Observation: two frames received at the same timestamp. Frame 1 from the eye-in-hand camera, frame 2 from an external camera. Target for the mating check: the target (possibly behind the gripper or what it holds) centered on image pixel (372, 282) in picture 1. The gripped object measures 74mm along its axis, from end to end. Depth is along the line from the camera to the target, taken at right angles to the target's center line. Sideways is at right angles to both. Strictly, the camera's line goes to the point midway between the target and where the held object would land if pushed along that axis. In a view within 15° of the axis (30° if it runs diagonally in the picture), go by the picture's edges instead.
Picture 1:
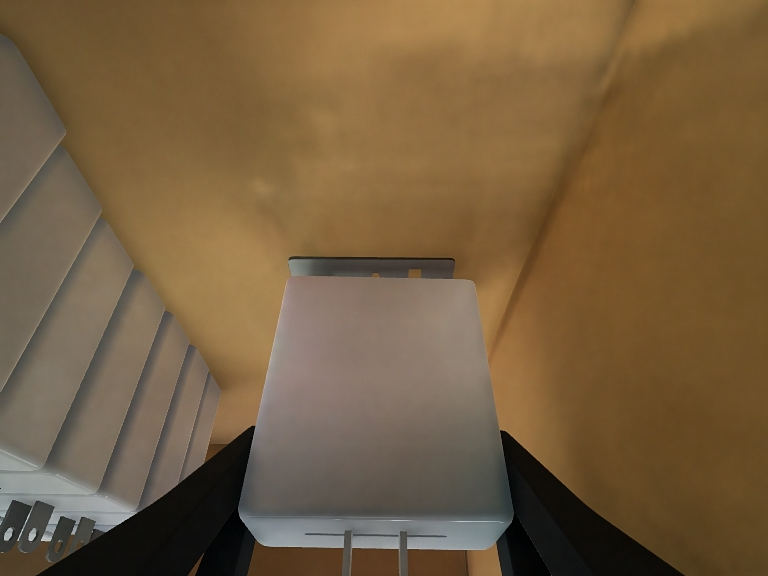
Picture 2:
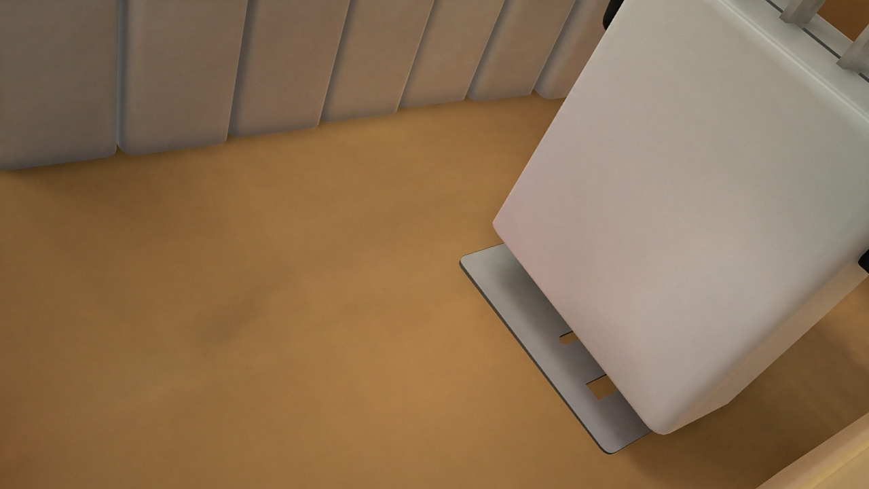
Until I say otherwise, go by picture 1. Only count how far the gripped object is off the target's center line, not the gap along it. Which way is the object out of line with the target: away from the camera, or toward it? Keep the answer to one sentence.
It is out of line toward the camera.
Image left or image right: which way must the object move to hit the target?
Image left
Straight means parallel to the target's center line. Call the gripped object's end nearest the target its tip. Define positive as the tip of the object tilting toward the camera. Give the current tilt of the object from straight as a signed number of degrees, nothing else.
-5
